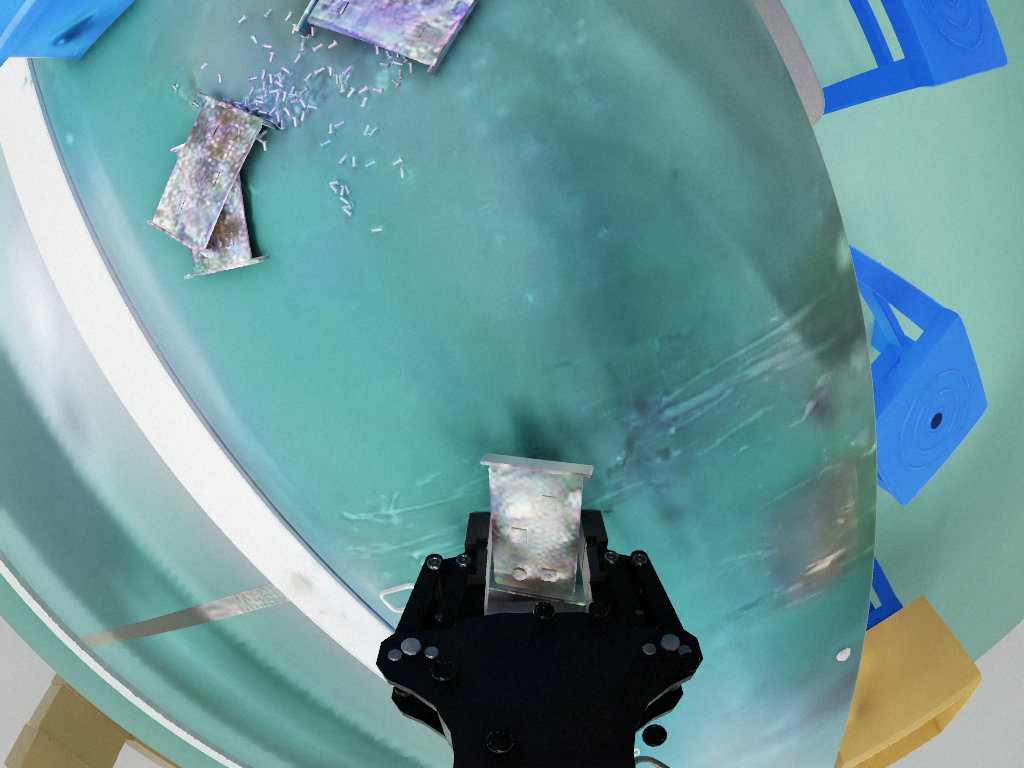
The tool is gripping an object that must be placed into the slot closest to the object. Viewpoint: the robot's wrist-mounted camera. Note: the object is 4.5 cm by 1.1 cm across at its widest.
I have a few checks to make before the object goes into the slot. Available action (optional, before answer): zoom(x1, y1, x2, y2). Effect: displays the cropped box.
zoom(350, 390, 630, 670)
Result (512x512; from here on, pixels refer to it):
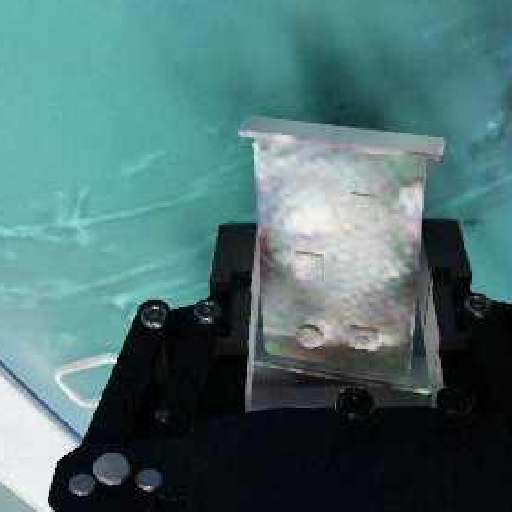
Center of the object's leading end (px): (338, 364)
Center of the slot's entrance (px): (323, 382)
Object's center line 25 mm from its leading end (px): (339, 284)
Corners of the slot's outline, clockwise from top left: (225, 362), (419, 355), (426, 399), (221, 406)
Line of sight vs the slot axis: 40°
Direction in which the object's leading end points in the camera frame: [0.02, 0.94, 0.34]
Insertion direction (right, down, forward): [0.04, 0.91, 0.40]
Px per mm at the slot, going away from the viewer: 3.1
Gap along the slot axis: 9 mm
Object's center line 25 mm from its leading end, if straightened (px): (337, 289)
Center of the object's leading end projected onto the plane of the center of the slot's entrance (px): (338, 388)

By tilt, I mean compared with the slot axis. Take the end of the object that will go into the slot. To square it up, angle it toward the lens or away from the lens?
Away from the lens

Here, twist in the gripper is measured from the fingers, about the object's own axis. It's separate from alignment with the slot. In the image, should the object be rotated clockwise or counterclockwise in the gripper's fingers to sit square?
counterclockwise

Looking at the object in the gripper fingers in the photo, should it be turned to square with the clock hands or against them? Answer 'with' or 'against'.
against

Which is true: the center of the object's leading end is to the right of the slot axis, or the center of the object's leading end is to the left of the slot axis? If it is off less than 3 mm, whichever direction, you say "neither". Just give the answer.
Right

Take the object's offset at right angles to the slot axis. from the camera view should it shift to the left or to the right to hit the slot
to the left

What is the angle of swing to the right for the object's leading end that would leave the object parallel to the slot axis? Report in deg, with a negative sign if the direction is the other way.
1

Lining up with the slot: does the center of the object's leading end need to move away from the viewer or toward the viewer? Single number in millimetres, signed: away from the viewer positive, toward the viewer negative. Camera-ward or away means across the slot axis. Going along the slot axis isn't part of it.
2

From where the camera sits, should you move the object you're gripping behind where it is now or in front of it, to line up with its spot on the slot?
Behind

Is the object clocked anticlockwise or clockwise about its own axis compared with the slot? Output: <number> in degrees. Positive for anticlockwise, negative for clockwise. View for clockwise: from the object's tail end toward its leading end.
-16

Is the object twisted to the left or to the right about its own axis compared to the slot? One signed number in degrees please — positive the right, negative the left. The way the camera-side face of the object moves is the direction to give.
-16
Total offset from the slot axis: 4 mm
